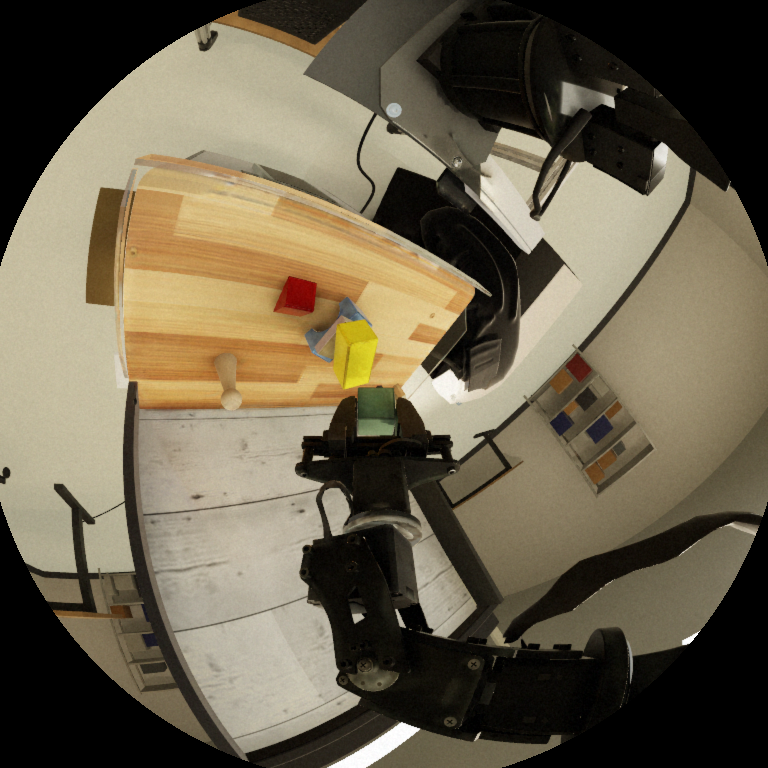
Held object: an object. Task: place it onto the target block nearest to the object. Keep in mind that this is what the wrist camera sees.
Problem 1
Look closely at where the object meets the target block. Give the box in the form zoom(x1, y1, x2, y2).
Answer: zoom(270, 290, 430, 450)
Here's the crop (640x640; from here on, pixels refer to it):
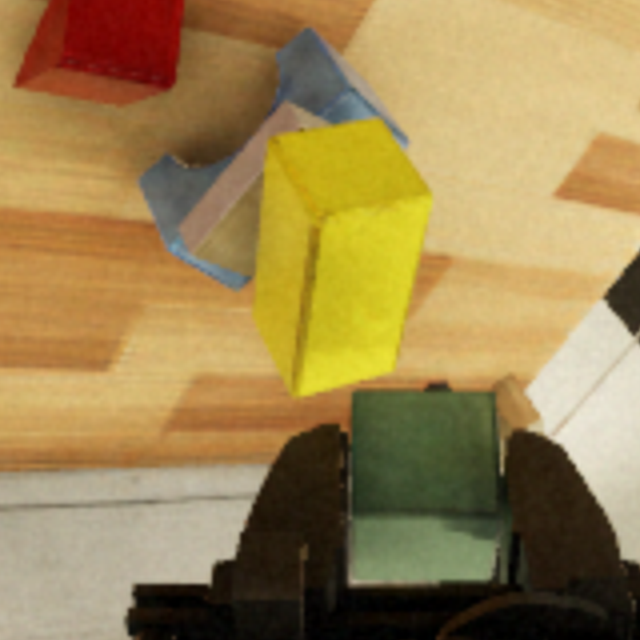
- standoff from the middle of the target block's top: 3.31 cm
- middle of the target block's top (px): [361, 305]
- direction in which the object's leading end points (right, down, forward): [-0.04, -0.80, 0.60]
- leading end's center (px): [421, 427]
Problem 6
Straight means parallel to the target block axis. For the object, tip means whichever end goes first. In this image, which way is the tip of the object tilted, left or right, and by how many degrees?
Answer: Right, 24 degrees
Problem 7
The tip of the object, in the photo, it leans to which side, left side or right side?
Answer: right
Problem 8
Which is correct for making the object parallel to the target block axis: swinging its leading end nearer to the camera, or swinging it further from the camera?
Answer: nearer
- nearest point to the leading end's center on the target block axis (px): [426, 416]
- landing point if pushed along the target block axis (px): [356, 316]
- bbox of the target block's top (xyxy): [294, 195, 438, 403]
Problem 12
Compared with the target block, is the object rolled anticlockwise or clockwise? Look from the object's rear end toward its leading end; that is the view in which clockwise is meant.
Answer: anticlockwise
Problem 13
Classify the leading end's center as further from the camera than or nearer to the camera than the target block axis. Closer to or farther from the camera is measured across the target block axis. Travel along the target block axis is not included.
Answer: further
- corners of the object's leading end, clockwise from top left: [350, 385], [496, 386], [484, 463], [352, 463]
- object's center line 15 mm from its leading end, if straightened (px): [453, 482]
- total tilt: 25°
